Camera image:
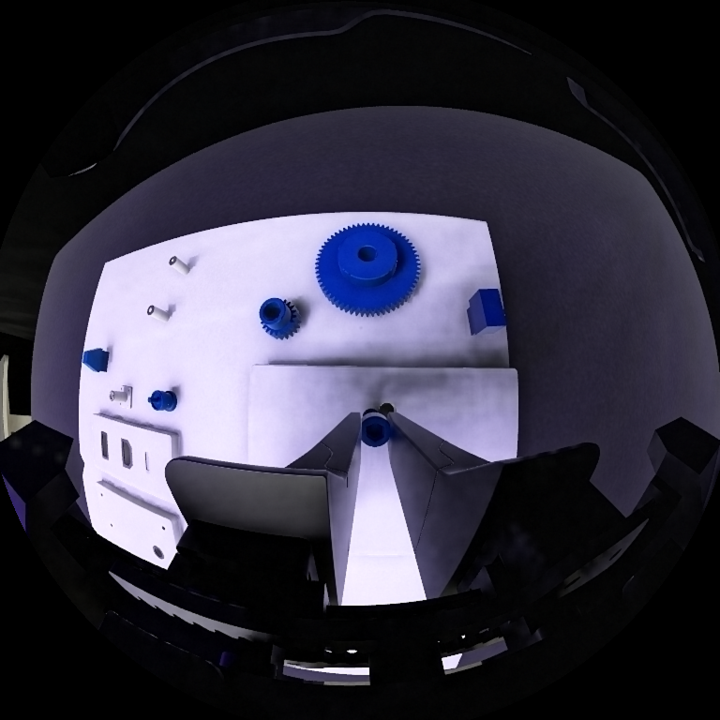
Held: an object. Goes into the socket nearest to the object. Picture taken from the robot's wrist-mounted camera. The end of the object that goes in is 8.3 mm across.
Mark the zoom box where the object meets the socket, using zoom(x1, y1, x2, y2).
zoom(320, 370, 420, 470)
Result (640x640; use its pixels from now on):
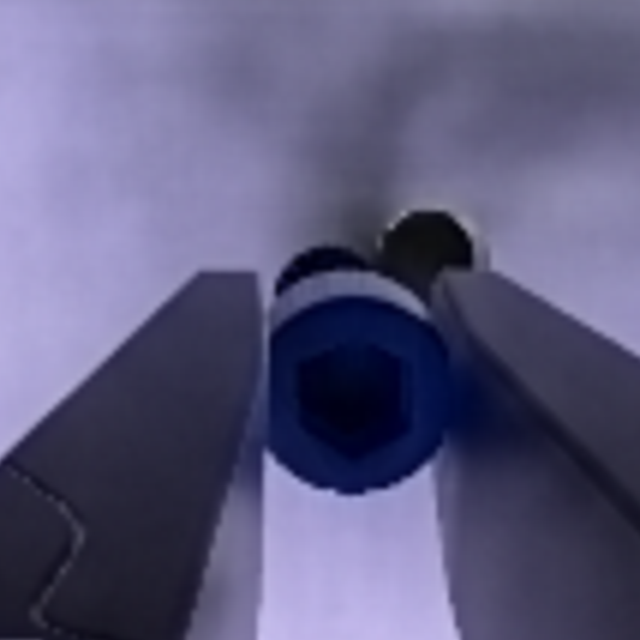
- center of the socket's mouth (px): [432, 266]
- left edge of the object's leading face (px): [272, 297]
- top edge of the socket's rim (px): [432, 208]
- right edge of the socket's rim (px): [490, 265]
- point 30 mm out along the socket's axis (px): [464, 285]

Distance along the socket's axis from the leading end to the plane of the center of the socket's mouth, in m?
Unclear when looking along the axis: about 0.000 to 0.011 m. A side view would help.

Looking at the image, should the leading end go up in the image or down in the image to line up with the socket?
up

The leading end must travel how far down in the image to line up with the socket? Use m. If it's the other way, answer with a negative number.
-0.002

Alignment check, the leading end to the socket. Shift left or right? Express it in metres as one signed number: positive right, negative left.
0.008

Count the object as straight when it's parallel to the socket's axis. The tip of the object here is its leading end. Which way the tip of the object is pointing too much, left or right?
It points too much to the left.

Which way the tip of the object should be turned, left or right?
It should be turned to the right.
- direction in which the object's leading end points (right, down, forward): [-0.01, 0.00, 1.00]
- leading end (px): [327, 296]
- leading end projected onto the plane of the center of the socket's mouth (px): [327, 295]

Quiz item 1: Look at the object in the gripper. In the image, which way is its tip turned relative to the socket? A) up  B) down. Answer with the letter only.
A

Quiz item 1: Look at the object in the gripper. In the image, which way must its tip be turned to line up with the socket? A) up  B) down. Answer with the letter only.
B
